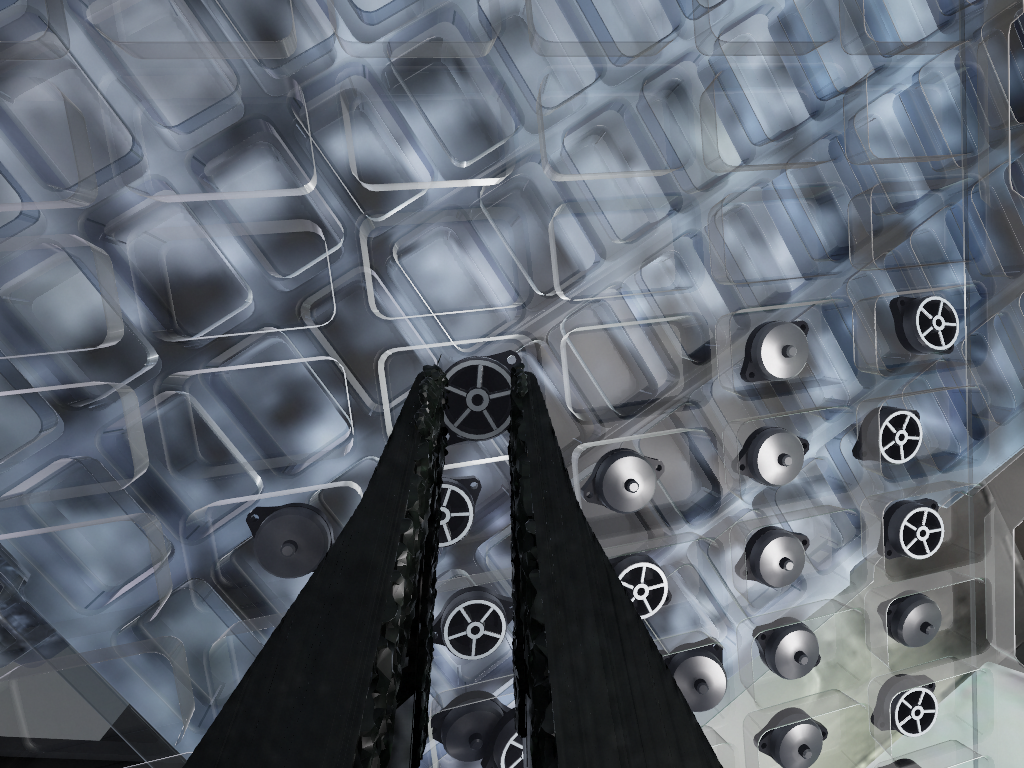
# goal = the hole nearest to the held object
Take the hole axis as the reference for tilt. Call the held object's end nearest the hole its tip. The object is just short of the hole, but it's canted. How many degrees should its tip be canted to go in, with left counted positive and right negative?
+9°
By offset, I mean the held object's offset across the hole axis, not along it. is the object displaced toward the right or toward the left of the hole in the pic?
toward the right
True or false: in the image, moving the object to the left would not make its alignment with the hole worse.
True
